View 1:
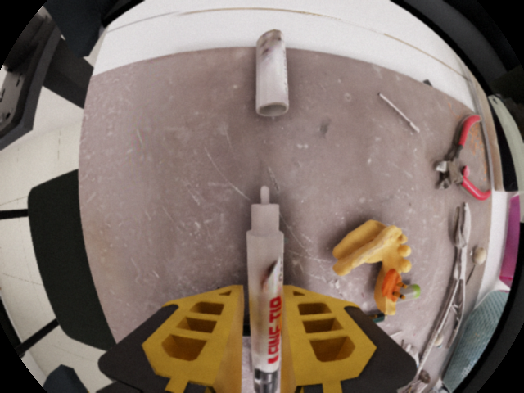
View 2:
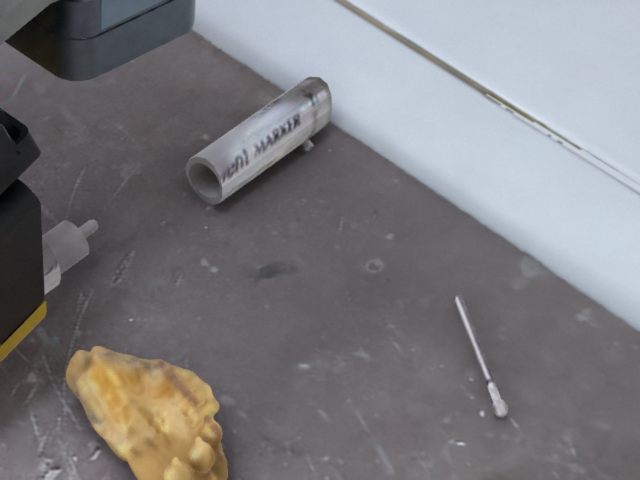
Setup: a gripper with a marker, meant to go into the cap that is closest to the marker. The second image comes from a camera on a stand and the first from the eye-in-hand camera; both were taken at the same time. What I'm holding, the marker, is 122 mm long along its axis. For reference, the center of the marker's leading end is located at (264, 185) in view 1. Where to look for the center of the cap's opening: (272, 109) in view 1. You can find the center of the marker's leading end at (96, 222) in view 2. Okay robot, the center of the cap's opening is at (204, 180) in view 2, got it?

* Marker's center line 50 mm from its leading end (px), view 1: (265, 299)
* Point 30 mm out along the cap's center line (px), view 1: (272, 174)
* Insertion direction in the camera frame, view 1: [0.00, -1.00, -0.02]
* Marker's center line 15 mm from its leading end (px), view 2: (54, 253)
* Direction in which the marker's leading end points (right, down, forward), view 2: [0.69, -0.54, 0.49]
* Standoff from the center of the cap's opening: 35.3 mm
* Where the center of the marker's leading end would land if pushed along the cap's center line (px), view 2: (193, 155)
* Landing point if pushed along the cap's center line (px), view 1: (264, 103)
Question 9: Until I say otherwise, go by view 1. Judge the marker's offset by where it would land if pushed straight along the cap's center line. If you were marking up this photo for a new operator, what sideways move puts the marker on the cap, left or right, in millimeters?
Right, 3.3 mm
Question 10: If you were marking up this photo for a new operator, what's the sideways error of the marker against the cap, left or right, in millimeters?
Left, 3.3 mm
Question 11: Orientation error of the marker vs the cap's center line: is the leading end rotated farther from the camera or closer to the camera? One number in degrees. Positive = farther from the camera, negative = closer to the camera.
-1
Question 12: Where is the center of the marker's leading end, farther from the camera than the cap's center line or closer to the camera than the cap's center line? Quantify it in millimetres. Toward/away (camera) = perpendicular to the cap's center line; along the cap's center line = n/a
Closer, 7.3 mm
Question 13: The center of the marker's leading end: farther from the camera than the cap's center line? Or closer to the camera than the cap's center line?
Closer
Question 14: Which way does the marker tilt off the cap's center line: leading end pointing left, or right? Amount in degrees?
Left, 1°
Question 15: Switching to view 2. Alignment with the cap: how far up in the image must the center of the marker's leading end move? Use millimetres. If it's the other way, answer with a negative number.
-7.3
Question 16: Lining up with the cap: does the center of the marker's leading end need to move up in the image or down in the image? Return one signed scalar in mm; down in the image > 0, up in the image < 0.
7.3
